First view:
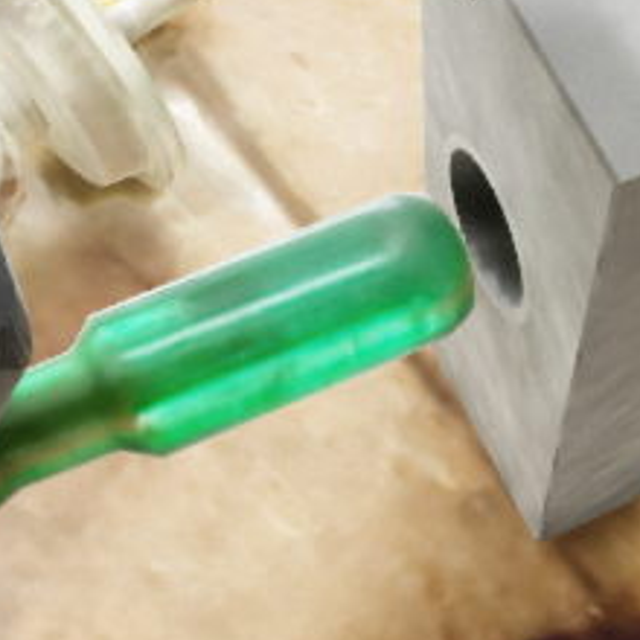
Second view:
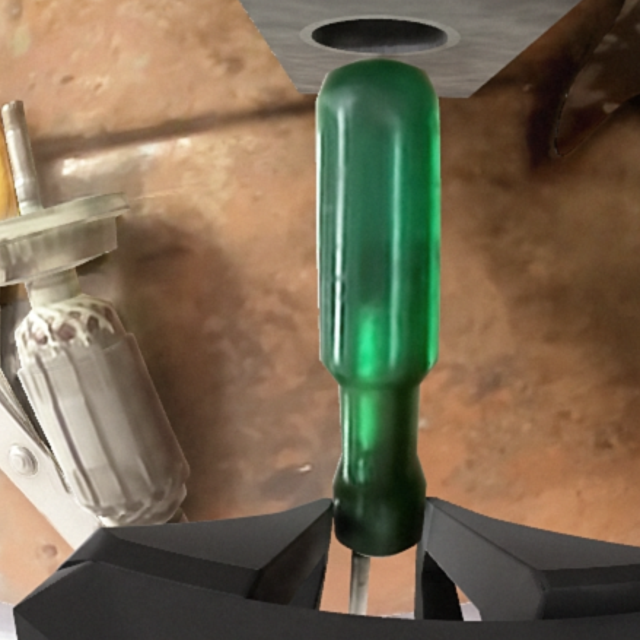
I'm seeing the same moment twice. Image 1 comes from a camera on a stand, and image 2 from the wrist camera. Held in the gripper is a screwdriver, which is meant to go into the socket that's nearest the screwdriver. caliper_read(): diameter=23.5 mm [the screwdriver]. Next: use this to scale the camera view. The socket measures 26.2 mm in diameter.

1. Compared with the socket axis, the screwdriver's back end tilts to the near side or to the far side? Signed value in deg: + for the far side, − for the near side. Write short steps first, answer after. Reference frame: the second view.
Leading end at [376, 61]
50 mm back along its center line: [378, 321]
If it were straight, that would be at [370, 320]
The difference has a component of 1.4 px to the near side
At about 1.14 px/mm, that's 1.4 / 1.14 = 1.2 mm
Its back end leans asin(1.2 / 50) = 1° that way, so its leading end points to the far side
Final answer: -1

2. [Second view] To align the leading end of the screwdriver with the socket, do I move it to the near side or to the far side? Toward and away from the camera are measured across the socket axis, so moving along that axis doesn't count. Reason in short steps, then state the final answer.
The second view: leading end at [376, 61], socket at [380, 37]
The first view: leading end at [461, 249], socket at [485, 232]
Let g be the gap along the axis, d the offset away from the second view's camera, and s the offset to the right in the second view
s ≈ -0.5 mm
In the second view it looks 4.5 mm out along the axis: 0.97 g + 0.25 d = 4.5
In the first view it looks 1.0 mm across the axis (down is positive): 0.54 d + 0.84 s = 1.0
Solving: g = 4.0 mm, d = 2.6 mm
Final answer: near side

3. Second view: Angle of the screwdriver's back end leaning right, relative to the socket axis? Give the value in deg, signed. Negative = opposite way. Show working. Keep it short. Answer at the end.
Leading end at [376, 61]
50 mm back along its center line: [378, 321]
If it were straight, that would be at [370, 320]
The difference has a component of 7.8 px right
At about 5.2 px/mm, that's 7.8 / 5.2 = 1.5 mm
Its back end leans asin(1.5 / 50) = 2° that way, so its leading end points left
Final answer: +2
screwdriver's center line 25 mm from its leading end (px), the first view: [321, 306]
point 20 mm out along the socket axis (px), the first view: [371, 276]
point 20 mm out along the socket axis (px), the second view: [378, 142]
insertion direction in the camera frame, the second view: [0.03, -1.00, 0.03]
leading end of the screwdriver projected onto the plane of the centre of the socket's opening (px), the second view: [377, 41]
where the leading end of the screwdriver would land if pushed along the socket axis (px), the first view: [483, 240]
